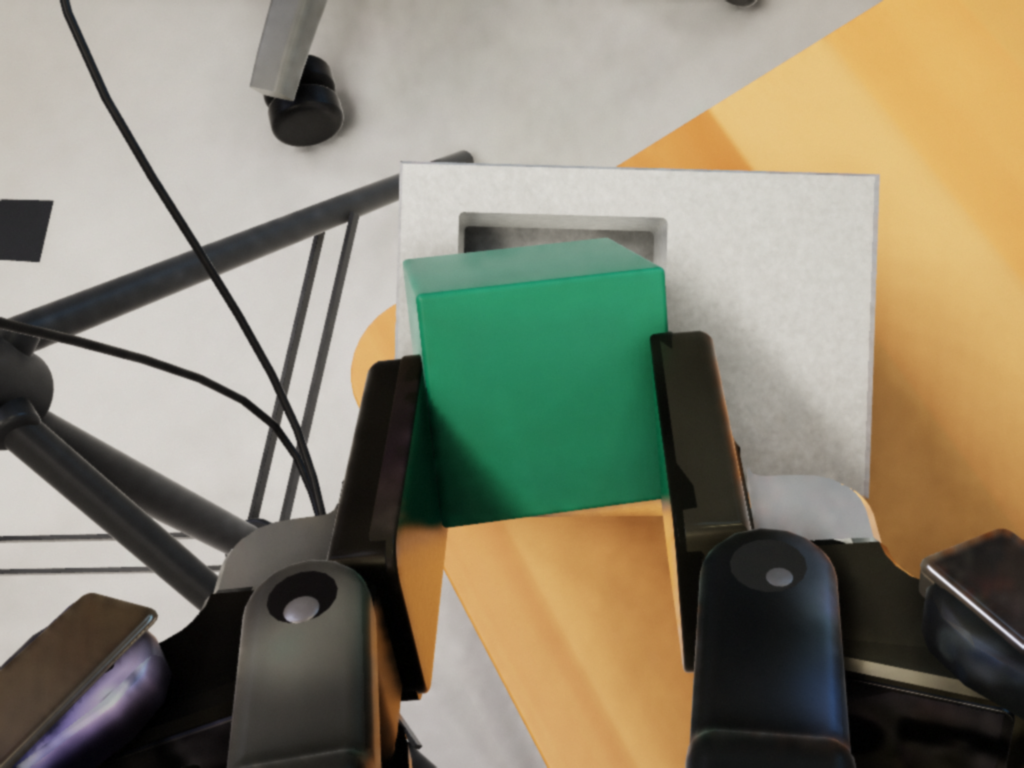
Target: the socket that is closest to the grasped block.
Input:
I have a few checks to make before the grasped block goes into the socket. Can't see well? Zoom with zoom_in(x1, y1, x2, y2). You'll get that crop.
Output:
zoom_in(320, 120, 860, 660)
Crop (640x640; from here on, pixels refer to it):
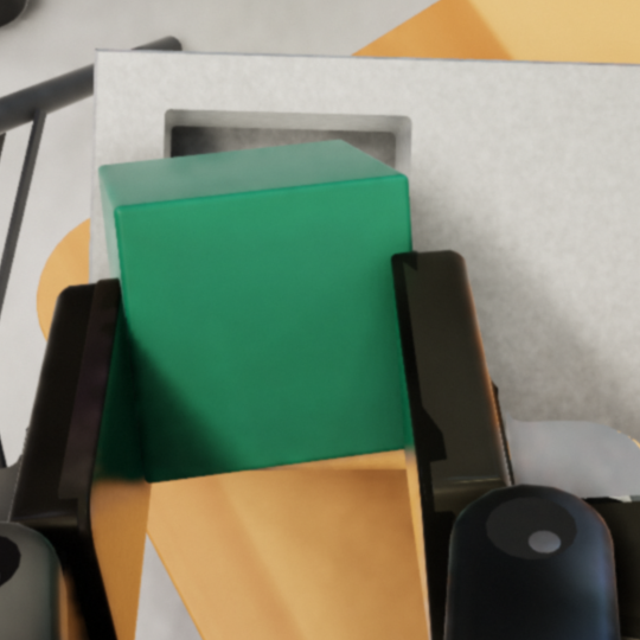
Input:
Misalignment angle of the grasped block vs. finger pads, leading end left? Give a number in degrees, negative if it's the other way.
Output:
12
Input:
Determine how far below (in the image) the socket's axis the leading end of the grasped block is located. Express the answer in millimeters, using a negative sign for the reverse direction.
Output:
4.6
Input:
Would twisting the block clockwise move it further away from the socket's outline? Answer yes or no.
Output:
No
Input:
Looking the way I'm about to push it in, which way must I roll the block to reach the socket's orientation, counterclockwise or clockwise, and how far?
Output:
Clockwise, 8°.
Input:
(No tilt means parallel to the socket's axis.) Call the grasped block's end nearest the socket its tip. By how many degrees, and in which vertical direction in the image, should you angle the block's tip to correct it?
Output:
13° down
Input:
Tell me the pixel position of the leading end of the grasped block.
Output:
(232, 270)
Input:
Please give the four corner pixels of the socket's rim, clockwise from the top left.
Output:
(164, 108), (412, 115), (405, 358), (158, 351)
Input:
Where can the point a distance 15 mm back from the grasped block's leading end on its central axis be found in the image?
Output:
(251, 298)
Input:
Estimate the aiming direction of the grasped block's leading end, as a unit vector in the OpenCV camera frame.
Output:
[-0.14, -0.24, 0.96]
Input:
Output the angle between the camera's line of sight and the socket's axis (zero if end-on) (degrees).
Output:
3 deg
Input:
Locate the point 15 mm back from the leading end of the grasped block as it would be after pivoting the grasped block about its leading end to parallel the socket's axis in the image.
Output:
(232, 268)
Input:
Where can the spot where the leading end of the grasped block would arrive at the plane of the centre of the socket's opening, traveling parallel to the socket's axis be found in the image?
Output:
(232, 270)
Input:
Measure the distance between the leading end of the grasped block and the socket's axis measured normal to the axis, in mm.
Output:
8.0 mm
